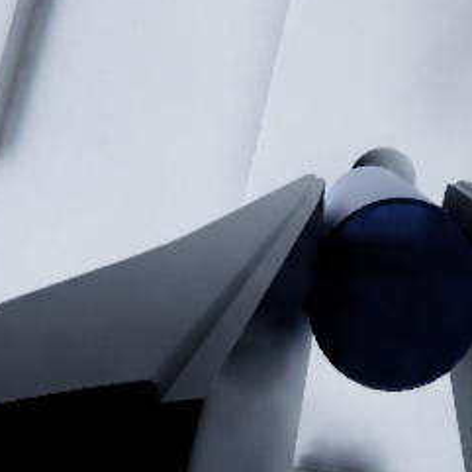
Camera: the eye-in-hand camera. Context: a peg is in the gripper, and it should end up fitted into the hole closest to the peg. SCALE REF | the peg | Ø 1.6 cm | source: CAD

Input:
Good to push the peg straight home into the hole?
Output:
Not yet. Swing the peg's rear end 3° left and 5° down in the image, pivoting on its leading end. Move the peg 3.6 mm right and 0.8 mm down in the image. Then guide it straight in.

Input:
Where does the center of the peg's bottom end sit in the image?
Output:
(368, 212)

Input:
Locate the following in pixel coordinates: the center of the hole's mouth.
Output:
(384, 183)

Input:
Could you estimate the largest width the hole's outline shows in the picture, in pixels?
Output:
73 px

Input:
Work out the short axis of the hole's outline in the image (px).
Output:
71 px

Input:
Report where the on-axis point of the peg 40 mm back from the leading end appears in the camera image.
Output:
(389, 267)

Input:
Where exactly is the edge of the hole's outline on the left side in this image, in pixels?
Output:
(348, 184)

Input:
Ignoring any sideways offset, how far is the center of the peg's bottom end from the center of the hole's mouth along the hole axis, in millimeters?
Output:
Can't tell exactly when looking along the axis: probably 21 to 35 mm. A look from the side would help.

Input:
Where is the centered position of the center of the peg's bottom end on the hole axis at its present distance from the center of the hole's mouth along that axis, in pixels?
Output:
(388, 216)
